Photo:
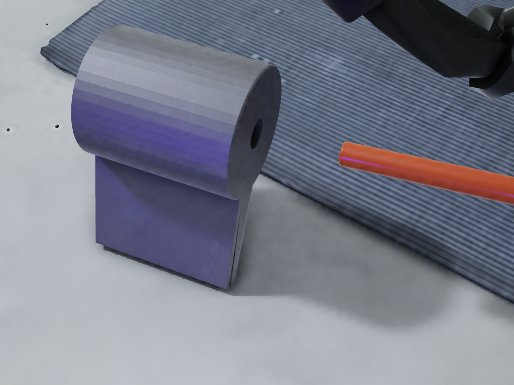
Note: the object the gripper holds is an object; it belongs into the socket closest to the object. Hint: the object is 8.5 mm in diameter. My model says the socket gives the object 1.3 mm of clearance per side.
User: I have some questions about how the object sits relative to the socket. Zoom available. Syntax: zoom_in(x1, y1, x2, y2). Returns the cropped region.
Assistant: zoom_in(180, 30, 430, 280)
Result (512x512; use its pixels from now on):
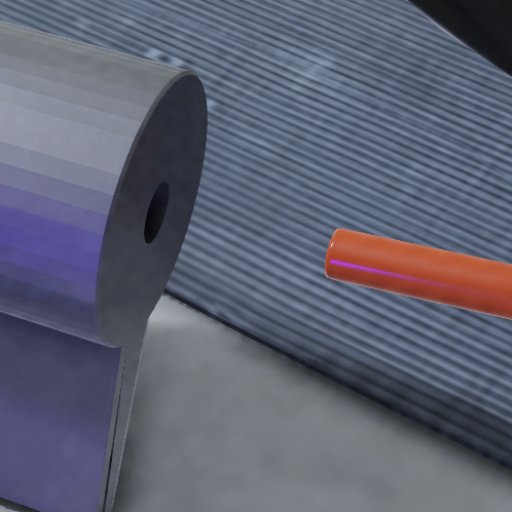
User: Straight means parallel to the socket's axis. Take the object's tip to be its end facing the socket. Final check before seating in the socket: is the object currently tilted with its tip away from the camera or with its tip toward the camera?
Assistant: It is tilted with its tip 7° away from the camera.
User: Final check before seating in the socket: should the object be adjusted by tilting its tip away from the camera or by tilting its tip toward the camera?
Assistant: It should be adjusted by tilting its tip 7° toward the camera.
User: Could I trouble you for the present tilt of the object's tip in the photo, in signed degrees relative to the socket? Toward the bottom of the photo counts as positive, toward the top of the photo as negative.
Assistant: +4°
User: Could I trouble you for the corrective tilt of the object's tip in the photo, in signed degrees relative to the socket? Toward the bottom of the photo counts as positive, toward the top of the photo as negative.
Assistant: -4°
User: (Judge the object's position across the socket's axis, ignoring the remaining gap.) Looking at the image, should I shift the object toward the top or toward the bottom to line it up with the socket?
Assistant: Shift it toward the bottom of the image.
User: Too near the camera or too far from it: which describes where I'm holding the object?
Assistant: Too near the camera.
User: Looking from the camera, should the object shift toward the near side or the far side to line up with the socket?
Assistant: Far side
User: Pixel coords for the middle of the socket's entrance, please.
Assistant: (156, 212)
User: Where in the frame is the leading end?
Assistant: (333, 253)
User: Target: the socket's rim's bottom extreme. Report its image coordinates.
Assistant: (147, 243)
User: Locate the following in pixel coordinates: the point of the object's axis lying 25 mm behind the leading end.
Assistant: (483, 285)
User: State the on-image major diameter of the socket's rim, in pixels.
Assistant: 65 px
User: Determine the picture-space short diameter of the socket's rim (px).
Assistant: 17 px
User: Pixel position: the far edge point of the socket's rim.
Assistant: (165, 214)
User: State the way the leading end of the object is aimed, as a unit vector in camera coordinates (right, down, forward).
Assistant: [-0.91, -0.23, 0.36]
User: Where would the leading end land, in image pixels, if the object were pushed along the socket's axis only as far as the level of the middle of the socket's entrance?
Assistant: (157, 201)
